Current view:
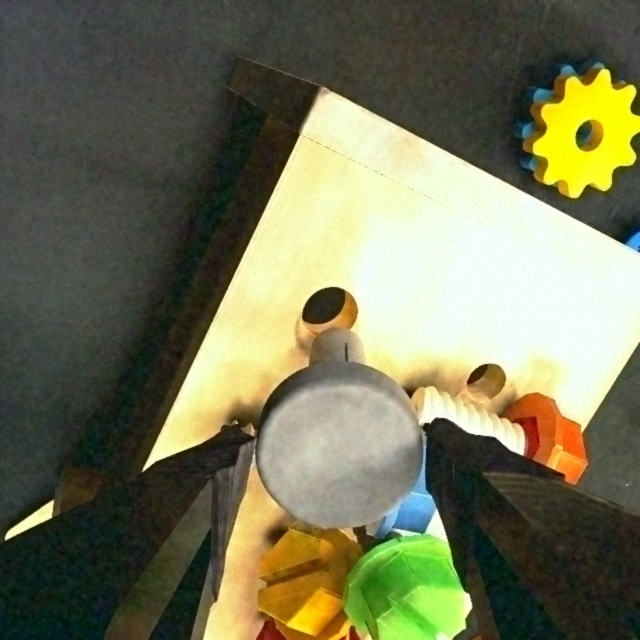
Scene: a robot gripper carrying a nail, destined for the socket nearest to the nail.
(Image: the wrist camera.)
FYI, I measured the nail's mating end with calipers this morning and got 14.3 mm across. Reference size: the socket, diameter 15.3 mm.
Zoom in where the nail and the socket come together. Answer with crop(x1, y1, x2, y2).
crop(260, 240, 510, 490)
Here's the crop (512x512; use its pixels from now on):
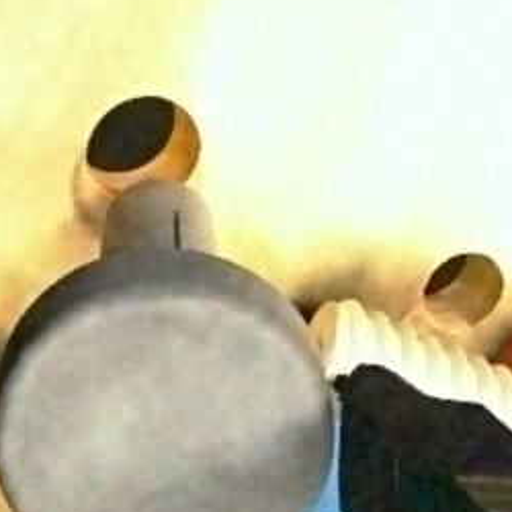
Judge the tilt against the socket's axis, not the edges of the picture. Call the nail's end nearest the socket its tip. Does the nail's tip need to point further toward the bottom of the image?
No
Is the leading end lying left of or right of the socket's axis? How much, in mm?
left, 0.7 mm
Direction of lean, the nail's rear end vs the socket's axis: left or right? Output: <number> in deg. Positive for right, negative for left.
-15
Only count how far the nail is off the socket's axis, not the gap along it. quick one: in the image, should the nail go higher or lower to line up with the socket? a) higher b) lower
a
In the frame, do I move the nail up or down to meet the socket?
up
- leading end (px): x=158, y=229
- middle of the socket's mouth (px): x=143, y=152
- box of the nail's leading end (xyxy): [102, 177, 214, 280]
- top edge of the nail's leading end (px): x=159, y=177
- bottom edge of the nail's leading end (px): x=158, y=280
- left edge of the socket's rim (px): x=86, y=157
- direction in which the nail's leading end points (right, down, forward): [0.02, -0.33, 0.94]
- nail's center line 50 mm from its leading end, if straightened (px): x=297, y=439
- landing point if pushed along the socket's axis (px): x=138, y=199
